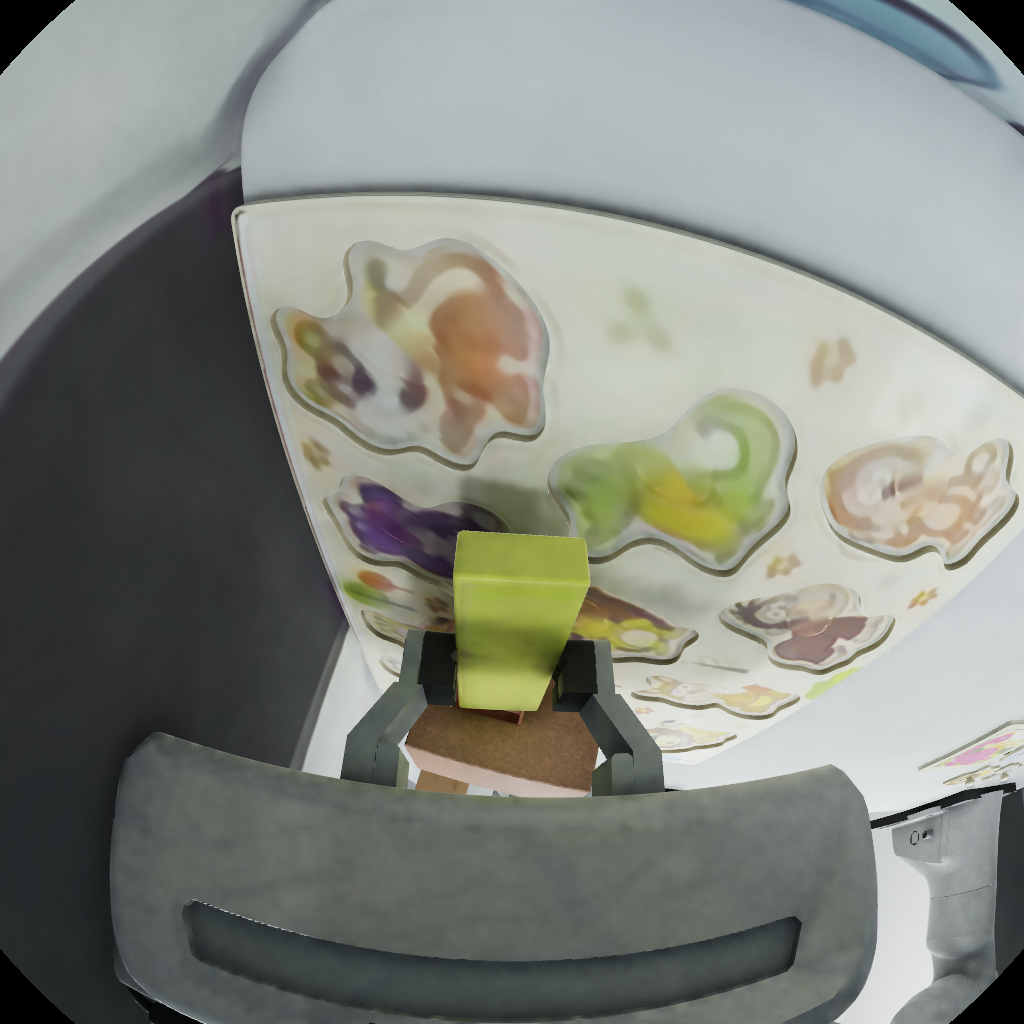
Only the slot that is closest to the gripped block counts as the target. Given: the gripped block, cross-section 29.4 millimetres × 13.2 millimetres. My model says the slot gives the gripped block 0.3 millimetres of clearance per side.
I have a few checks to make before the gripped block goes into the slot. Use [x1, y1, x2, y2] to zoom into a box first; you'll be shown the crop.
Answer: [340, 540, 620, 820]
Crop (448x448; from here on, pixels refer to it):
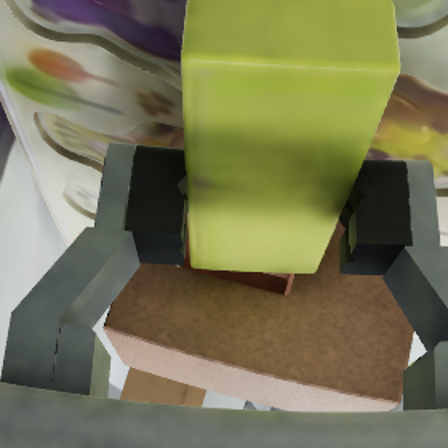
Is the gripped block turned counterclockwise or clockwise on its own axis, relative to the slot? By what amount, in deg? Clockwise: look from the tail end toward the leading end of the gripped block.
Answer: 13.1 deg counterclockwise
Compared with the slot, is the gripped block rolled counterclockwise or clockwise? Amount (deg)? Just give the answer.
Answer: 13.1 deg counterclockwise
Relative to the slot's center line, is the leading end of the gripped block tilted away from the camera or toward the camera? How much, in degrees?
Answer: 0.9 deg toward
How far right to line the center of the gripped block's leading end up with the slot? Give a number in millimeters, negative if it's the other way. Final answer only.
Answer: -4.2
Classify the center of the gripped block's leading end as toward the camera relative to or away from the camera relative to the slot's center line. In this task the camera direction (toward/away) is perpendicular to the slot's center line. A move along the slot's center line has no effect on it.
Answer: Away
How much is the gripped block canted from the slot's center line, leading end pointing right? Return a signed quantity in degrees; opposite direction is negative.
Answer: 0.5
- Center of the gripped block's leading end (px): (254, 247)
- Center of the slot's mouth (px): (234, 254)
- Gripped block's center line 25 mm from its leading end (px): (261, 207)
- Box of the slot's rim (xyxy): [165, 212, 302, 296]
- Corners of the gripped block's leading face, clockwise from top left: (193, 218), (315, 224), (316, 275), (189, 269)
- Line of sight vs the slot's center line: 18.2 deg
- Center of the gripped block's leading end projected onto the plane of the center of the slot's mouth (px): (253, 251)
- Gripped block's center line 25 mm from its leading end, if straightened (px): (261, 209)
